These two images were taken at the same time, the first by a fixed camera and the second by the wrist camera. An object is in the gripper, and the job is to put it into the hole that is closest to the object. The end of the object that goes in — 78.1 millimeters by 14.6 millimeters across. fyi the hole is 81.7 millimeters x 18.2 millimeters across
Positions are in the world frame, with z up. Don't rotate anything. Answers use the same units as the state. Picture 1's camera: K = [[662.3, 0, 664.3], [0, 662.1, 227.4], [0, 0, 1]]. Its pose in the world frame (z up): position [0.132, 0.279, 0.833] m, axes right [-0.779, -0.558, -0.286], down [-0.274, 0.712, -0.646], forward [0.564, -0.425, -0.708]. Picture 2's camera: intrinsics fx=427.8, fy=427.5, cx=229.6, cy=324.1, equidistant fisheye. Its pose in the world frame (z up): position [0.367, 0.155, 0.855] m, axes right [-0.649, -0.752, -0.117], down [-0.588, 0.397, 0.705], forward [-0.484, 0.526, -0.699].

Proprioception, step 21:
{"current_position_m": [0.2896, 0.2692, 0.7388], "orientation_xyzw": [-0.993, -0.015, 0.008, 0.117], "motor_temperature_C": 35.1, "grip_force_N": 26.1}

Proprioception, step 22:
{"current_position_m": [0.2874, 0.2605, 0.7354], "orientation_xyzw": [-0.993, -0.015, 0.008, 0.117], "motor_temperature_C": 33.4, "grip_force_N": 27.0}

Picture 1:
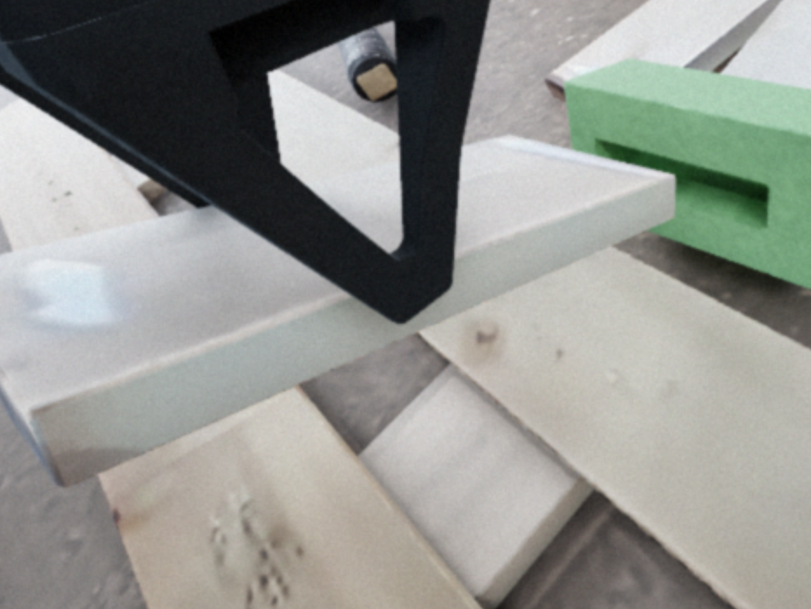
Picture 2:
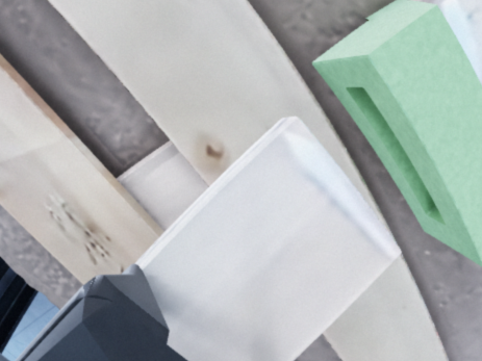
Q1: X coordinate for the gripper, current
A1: 0.2874
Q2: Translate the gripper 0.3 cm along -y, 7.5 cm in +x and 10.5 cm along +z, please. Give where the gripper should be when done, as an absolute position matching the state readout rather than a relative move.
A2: [0.3624, 0.2575, 0.8404]
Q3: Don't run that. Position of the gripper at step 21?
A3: [0.2896, 0.2692, 0.7388]
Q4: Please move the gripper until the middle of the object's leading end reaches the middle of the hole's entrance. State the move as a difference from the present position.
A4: [-0.0124, -0.0245, -0.0243]
